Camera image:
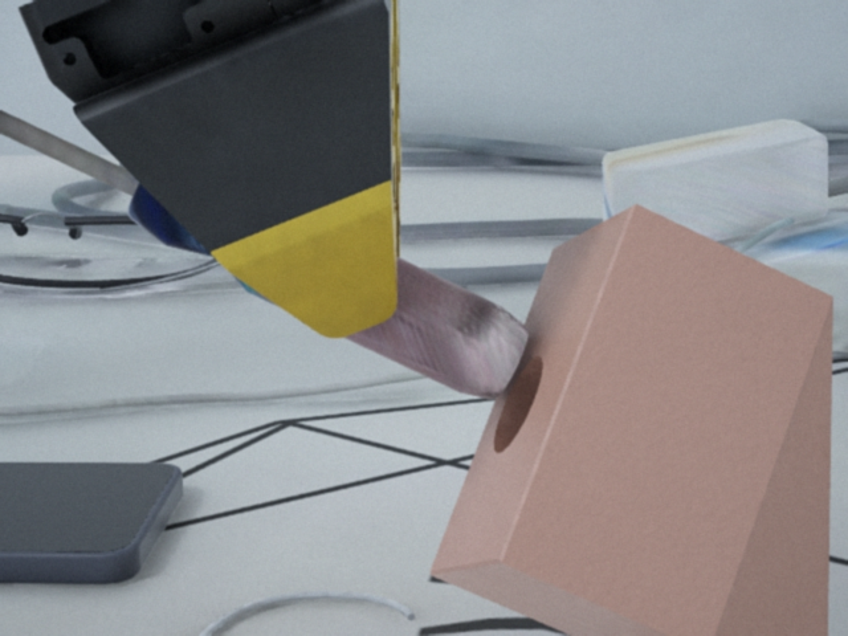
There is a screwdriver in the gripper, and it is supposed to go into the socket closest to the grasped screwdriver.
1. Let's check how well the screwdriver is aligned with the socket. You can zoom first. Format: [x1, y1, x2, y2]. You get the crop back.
[340, 180, 620, 460]
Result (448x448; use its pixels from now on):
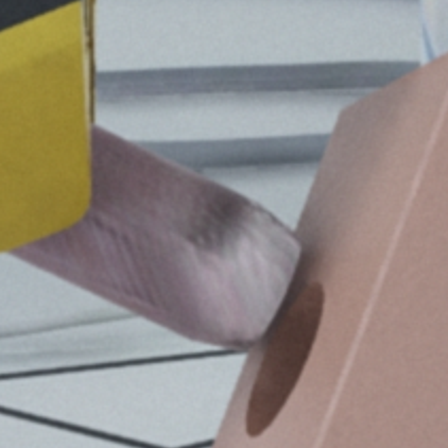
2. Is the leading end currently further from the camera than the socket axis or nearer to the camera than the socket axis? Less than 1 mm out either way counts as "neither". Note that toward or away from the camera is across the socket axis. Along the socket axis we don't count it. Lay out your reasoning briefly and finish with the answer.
Leading end at (283, 298), socket at (284, 359)
Gap along the axis ≈ 0.1 mm
Pushed straight in, it lands at (283, 299)
Its miss has a component of 25.3 px further from the camera
Scale that way ≈ 1.95 px/mm
Offset = 25.3 / 1.95 = 13.0 mm
Final answer: further
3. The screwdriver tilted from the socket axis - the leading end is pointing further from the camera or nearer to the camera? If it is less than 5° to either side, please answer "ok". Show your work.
Leading end at (283, 298)
20 mm back along its center line: (138, 229)
If it were straight, that would be at (139, 234)
The difference has a component of 4.0 px further from the camera
At about 1.59 px/mm, that's 4.0 / 1.59 = 2.5 mm
Its back end leans asin(2.5 / 20) = 7° that way, so its leading end points nearer to the camera
Final answer: nearer
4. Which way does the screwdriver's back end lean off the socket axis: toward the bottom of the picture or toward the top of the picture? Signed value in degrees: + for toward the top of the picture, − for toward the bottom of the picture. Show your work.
Leading end at (283, 298)
20 mm back along its center line: (138, 229)
If it were straight, that would be at (139, 234)
The difference has a component of 3.6 px toward the top of the picture
At about 8.08 px/mm, that's 3.6 / 8.08 = 0.4 mm
Its back end leans asin(0.4 / 20) = 1° that way, so its leading end points toward the bottom of the picture
Final answer: +1
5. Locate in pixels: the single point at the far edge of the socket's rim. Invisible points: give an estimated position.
(266, 350)
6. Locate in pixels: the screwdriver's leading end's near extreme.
(289, 301)
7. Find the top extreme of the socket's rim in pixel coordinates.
(319, 281)
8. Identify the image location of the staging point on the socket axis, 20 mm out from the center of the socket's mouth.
(137, 293)
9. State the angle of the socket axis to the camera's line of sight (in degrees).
76°
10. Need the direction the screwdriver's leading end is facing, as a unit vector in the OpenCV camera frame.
[0.90, 0.43, 0.07]
